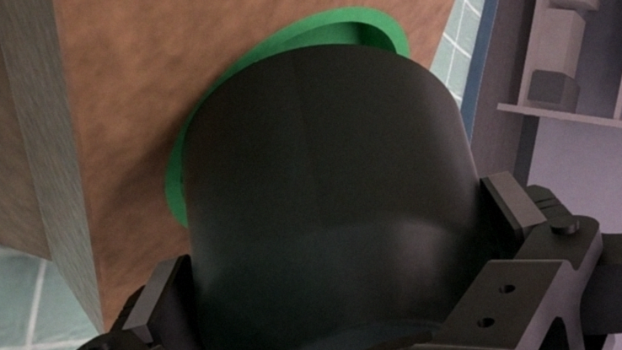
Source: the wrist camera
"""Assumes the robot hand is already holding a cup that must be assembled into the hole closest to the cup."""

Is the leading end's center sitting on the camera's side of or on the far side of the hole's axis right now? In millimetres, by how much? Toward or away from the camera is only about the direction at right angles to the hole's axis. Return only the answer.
12 mm to the camera's side
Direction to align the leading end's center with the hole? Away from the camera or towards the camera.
Away
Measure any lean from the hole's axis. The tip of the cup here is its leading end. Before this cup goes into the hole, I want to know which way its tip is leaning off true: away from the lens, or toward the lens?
Away from the lens
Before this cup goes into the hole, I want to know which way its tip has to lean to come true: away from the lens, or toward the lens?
Toward the lens
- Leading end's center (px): (326, 162)
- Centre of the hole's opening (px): (296, 132)
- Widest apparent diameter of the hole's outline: 264 px
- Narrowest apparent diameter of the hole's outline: 139 px
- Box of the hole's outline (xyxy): [180, 21, 398, 225]
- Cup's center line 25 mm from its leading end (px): (339, 232)
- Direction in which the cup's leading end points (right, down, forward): [-0.18, -0.77, 0.61]
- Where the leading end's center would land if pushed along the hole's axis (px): (284, 113)
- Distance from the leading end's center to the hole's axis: 12 mm
